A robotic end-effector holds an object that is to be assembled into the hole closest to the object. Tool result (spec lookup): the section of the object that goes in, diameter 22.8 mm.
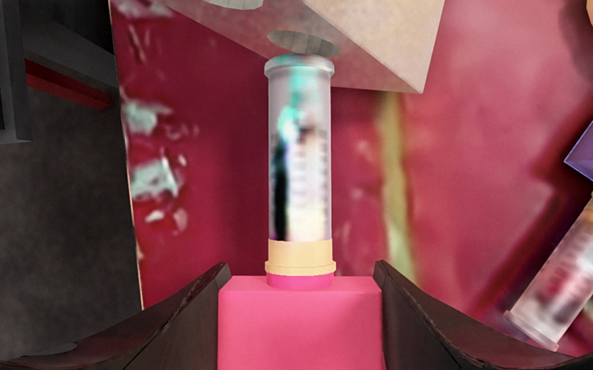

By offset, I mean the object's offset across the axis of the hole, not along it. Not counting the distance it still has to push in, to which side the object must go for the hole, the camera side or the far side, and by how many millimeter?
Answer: To the camera side, 5.7 mm.
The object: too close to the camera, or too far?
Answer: Too far
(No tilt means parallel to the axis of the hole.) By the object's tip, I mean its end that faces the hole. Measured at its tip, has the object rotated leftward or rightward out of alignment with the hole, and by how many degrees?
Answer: Leftward, 13°
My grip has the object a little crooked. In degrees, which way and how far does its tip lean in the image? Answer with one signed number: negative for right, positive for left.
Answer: 13°
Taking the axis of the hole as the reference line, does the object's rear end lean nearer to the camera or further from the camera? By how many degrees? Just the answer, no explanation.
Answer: 5° nearer
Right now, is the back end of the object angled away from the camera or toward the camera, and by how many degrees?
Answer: Toward the camera, 5 degrees
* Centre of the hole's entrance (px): (303, 44)
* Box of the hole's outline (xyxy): [266, 30, 340, 57]
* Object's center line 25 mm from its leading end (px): (299, 138)
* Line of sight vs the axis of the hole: 75°
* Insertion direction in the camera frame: [0.22, -0.97, -0.04]
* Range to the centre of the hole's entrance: 14.6 cm
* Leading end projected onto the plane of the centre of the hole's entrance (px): (302, 49)
